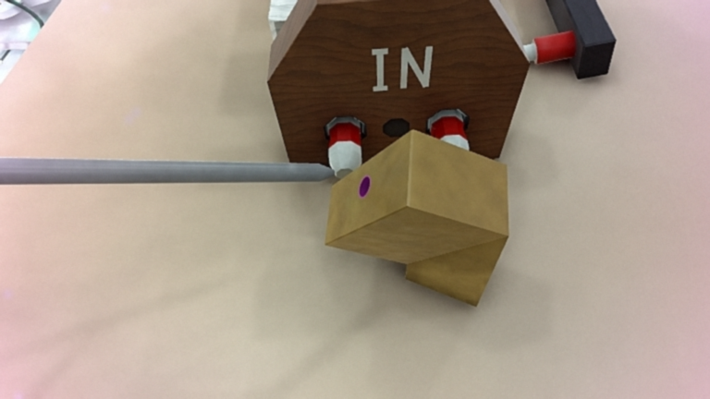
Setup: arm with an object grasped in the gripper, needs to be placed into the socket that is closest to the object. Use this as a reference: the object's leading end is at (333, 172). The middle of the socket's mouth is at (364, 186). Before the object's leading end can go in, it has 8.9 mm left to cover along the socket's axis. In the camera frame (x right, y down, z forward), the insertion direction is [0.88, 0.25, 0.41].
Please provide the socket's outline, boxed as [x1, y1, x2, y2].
[359, 176, 369, 196]
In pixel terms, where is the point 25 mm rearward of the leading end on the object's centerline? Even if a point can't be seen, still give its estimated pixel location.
(263, 172)
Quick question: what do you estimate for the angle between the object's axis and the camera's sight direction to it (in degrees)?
57
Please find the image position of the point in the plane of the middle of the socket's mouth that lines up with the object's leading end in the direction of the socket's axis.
(357, 180)
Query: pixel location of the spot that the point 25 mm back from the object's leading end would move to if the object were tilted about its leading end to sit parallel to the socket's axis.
(261, 150)
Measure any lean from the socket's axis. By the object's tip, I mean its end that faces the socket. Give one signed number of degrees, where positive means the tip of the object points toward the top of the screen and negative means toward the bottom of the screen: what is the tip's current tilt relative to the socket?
14
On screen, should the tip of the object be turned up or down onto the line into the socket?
down
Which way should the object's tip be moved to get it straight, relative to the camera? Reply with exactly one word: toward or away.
toward
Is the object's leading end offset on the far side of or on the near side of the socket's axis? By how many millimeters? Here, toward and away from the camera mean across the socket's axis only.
7.2 mm to the far side
